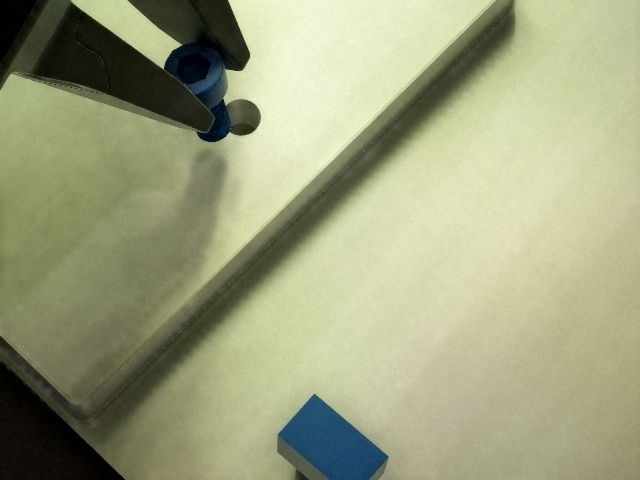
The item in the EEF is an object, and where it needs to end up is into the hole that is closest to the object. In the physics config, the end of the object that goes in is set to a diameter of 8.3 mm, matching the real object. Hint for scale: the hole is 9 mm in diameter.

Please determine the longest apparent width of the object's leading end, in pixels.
36
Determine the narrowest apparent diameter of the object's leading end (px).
32
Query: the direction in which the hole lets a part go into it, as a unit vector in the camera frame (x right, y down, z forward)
[-0.03, 0.33, 0.94]
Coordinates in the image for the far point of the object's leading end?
(213, 110)
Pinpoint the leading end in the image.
(213, 126)
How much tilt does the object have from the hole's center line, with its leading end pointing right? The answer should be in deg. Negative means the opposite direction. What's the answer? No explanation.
7
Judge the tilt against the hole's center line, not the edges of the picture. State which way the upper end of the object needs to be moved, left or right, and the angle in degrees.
Right, 7 degrees
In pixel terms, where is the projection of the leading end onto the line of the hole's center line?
(240, 105)
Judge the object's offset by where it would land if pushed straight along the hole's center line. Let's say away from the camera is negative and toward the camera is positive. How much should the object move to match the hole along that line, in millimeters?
-4.9 mm
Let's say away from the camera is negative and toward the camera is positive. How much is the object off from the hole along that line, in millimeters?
+4.9 mm
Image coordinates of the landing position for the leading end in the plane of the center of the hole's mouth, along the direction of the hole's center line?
(214, 137)
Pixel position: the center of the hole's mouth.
(241, 117)
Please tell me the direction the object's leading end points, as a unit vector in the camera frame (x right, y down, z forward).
[0.10, 0.38, 0.92]
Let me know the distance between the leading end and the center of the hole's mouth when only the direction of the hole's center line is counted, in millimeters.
6.5
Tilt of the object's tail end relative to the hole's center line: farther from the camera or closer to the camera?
farther
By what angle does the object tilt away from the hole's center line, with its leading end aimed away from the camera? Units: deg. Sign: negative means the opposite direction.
-4
